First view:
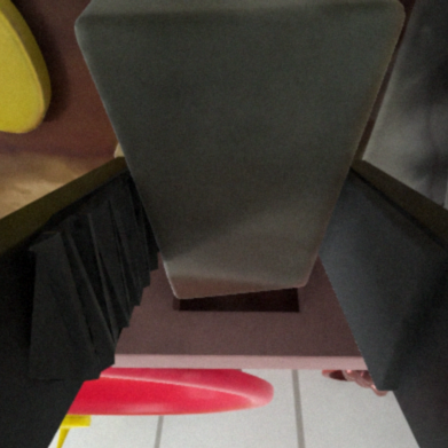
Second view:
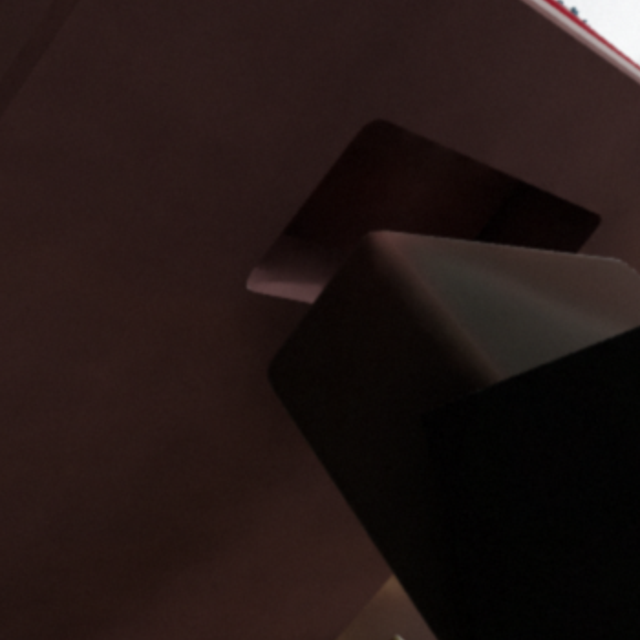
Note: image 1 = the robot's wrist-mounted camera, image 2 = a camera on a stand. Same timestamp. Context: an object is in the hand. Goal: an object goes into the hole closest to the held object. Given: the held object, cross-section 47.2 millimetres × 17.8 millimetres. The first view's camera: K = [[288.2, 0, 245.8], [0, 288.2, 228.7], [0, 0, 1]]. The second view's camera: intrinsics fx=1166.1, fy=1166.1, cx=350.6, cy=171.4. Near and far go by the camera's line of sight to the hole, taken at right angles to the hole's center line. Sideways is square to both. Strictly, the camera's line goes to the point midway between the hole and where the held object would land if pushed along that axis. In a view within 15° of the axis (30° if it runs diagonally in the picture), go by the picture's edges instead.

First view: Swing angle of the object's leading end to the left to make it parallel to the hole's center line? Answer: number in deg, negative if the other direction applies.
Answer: 0
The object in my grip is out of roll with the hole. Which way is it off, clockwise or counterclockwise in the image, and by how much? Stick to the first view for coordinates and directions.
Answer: Counterclockwise, by 7°.
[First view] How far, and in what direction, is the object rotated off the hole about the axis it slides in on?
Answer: 7 degrees counterclockwise
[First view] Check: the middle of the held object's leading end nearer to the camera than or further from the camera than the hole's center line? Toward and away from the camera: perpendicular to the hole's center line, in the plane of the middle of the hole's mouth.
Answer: further
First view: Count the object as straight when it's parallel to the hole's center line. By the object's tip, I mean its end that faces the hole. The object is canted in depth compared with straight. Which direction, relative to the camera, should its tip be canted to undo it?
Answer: Away from the camera
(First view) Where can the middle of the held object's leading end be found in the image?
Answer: (239,273)
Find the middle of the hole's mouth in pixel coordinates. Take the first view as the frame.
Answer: (239,286)
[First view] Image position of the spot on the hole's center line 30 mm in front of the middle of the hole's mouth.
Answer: (238,243)
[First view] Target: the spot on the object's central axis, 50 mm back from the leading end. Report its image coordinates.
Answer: (238,166)
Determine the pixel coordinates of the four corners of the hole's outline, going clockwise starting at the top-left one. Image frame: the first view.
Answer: (178,263), (300,264), (306,312), (170,310)
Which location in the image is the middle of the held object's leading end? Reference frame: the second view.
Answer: (460,303)
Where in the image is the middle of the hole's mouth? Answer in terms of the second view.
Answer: (449,248)
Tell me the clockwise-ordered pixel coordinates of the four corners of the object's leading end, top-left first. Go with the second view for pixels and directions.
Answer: (360,215), (624,254), (530,363), (251,364)
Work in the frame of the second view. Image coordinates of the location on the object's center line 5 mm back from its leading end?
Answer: (489,338)
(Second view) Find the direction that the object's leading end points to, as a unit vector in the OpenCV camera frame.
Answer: [-0.53, -0.64, 0.56]
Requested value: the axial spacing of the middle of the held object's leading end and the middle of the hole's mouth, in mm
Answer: 4.9 mm
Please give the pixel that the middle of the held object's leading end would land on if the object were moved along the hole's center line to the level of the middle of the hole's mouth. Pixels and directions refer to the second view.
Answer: (430,271)
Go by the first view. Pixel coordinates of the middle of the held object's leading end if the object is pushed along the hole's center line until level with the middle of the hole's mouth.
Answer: (239,279)
